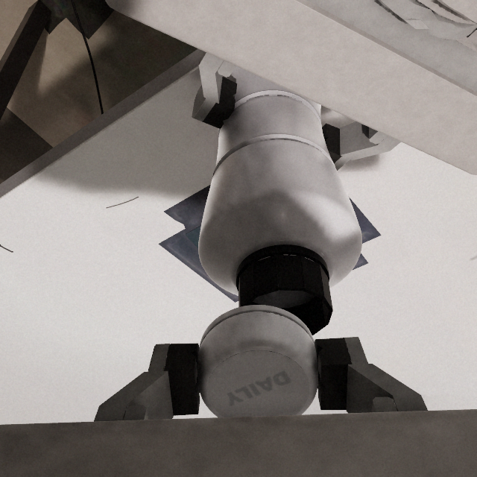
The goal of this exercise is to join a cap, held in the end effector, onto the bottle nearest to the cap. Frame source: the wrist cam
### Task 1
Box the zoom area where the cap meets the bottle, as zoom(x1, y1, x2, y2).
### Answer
zoom(80, 190, 340, 450)
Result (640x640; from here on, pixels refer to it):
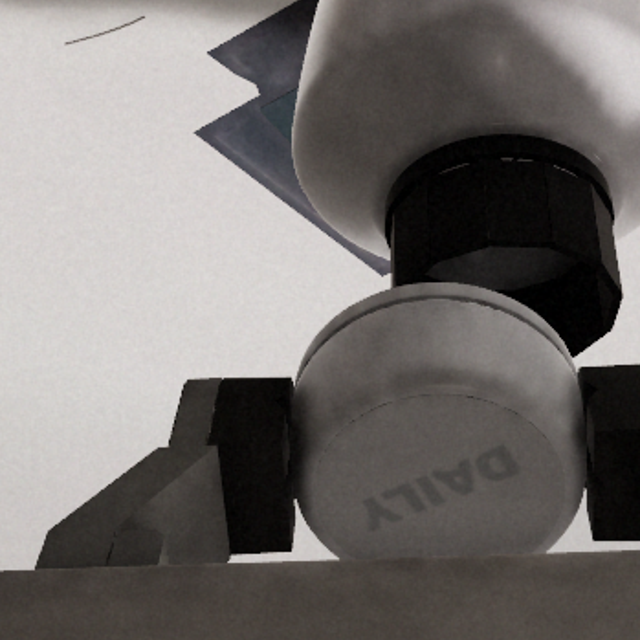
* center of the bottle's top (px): [506, 310]
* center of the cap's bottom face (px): [436, 397]
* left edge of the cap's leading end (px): [294, 405]
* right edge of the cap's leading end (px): [579, 389]
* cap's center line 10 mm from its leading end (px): [438, 445]
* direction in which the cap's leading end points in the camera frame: [0.01, -0.47, 0.88]
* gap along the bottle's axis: 14.4 mm
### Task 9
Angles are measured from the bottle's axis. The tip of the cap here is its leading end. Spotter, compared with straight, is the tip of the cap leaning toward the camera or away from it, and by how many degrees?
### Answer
Away from the camera, 19°
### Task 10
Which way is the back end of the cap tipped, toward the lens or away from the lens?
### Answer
Toward the lens
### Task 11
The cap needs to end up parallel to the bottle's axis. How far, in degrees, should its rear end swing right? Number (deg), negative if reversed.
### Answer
0
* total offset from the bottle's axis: 10.8 mm
